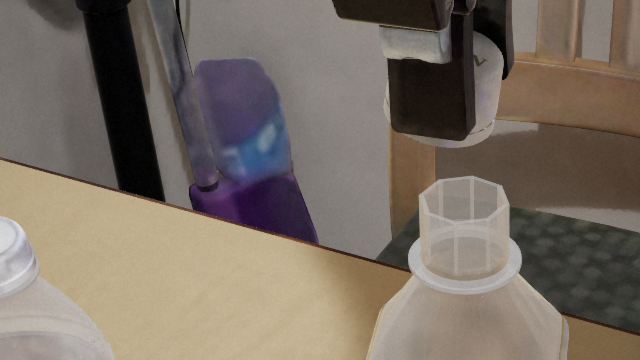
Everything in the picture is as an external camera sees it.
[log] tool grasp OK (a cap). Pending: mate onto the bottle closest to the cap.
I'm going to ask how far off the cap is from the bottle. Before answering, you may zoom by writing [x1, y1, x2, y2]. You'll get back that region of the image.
[320, 20, 540, 240]
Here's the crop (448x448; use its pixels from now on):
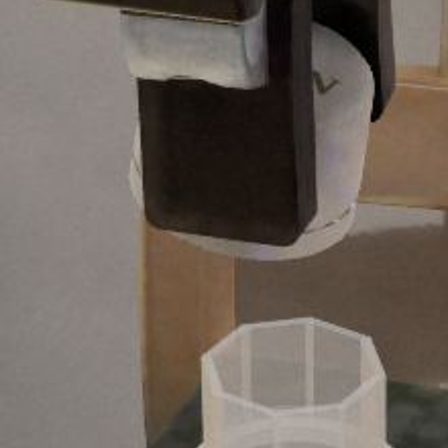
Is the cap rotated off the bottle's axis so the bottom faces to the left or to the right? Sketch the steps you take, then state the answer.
Bottom at (241, 193)
10 mm back along its center line: (253, 131)
If it were straight, that would be at (239, 129)
The difference has a component of 14.0 px to the right
At about 7.49 px/mm, that's 14.0 / 7.49 = 1.9 mm
Its top leans asin(1.9 / 10) = 11° that way, so its bottom points to the left
=> Left
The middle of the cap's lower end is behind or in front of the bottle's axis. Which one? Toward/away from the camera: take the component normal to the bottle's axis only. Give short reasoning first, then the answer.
Bottom at (241, 193), bottle at (292, 366)
Gap along the axis ≈ 26.4 mm
Pushed straight on, it lands at (244, 357)
Its miss has a component of 9.0 px away from the viewer
Scale that way ≈ 3.89 px/mm
Offset = 9.0 / 3.89 = 2.3 mm
=> Behind
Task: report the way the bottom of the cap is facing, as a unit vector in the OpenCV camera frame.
[-0.13, 0.81, 0.58]
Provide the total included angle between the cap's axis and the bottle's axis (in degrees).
11
